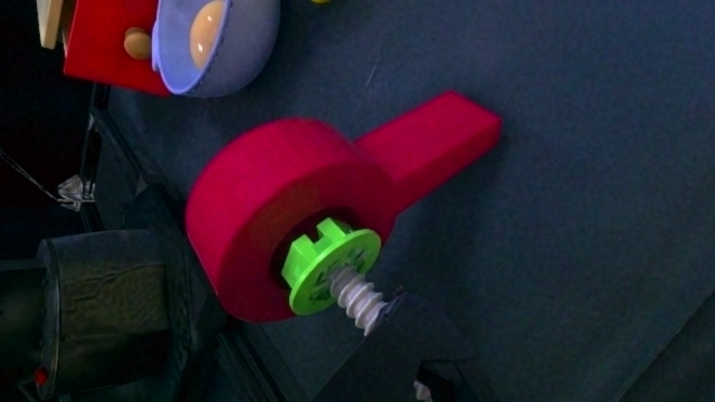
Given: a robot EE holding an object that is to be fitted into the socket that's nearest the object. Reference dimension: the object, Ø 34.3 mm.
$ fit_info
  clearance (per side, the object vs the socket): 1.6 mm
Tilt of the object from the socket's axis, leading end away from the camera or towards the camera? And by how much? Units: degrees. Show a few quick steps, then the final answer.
If it were straight, the object would be seen about 56° from end-on
It's seen about 63° from end-on
Its tail end leans 63 - 56 = 7° away from the camera, so its leading end points towards the camera
Final answer: 7° towards
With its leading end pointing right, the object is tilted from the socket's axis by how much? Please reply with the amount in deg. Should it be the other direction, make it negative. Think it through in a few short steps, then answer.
Leading end at [315, 247]
20 mm back along its center line: [354, 292]
If it were straight, that would be at [350, 291]
The difference has a component of 3.1 px right
At about 3.43 px/mm, that's 3.1 / 3.43 = 0.9 mm
Its tail end leans asin(0.9 / 20) = 3° that way, so its leading end points left
Final answer: -3
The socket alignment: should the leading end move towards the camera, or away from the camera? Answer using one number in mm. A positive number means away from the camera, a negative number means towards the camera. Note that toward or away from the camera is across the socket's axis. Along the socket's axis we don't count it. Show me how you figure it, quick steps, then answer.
Leading end at [315, 247], socket at [319, 250]
Gap along the axis ≈ 3.2 mm
Pushed straight in, it lands at [310, 241]
Its miss has a component of 12.8 px towards the camera
Scale that way ≈ 1.7 px/mm
Offset = 12.8 / 1.7 = 7.5 mm
Final answer: 7.5
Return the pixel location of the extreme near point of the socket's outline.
[298, 223]
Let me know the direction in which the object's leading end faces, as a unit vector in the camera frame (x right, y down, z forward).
[-0.64, -0.62, 0.46]
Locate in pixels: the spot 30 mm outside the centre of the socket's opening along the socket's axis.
[371, 315]
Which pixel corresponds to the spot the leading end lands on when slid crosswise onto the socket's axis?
[324, 256]
